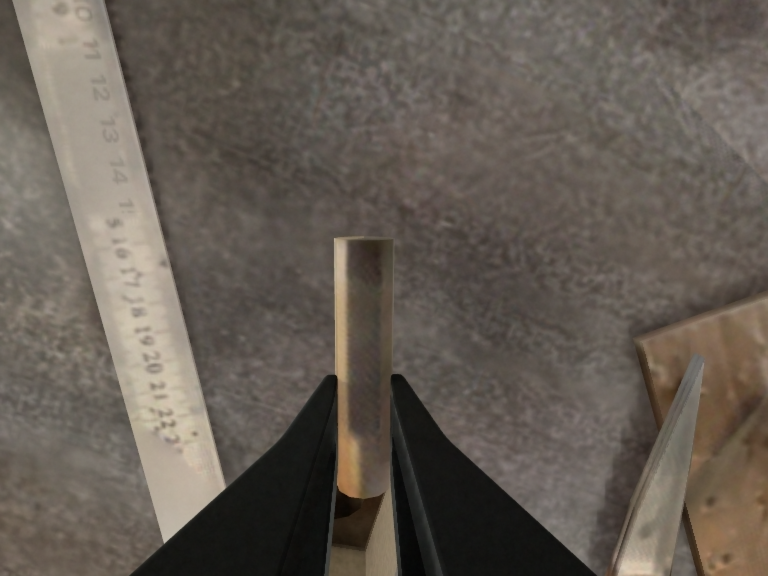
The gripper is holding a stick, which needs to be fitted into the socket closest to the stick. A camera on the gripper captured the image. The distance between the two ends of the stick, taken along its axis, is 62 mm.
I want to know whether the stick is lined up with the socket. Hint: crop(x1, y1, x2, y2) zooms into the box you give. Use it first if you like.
crop(230, 260, 500, 530)
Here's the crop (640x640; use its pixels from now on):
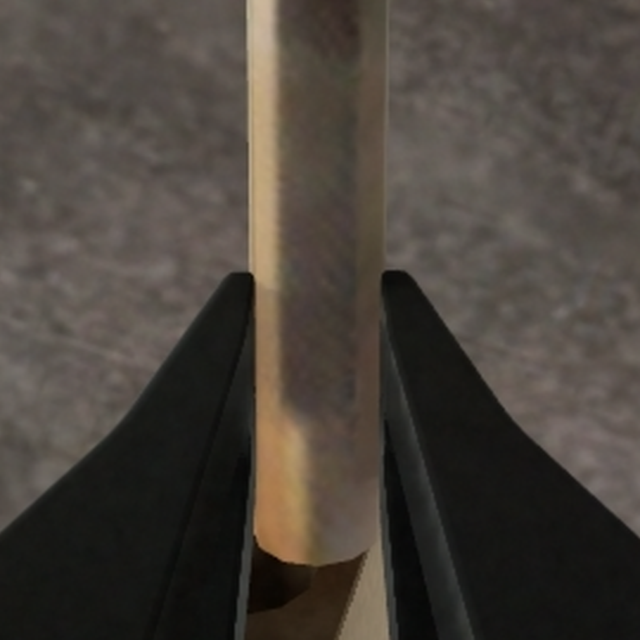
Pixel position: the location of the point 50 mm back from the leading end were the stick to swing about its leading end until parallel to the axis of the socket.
(313, 70)
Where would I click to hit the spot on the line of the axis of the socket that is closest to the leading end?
(241, 524)
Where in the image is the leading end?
(317, 526)
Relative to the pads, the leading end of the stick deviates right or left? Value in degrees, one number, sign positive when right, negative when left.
0.3
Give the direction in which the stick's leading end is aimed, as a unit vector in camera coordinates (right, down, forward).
[0.00, 0.98, 0.18]
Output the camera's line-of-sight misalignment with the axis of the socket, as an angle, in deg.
55.3°
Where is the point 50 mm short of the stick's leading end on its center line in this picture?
(315, 69)
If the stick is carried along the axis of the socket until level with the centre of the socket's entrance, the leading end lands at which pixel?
(317, 568)
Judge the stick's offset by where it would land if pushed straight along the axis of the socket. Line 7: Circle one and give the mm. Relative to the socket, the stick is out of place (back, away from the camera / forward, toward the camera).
Forward, toward the camera, 1.1 mm
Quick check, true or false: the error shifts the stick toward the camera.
True
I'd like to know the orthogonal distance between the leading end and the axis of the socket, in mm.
8.2 mm
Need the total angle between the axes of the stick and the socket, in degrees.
0.3°
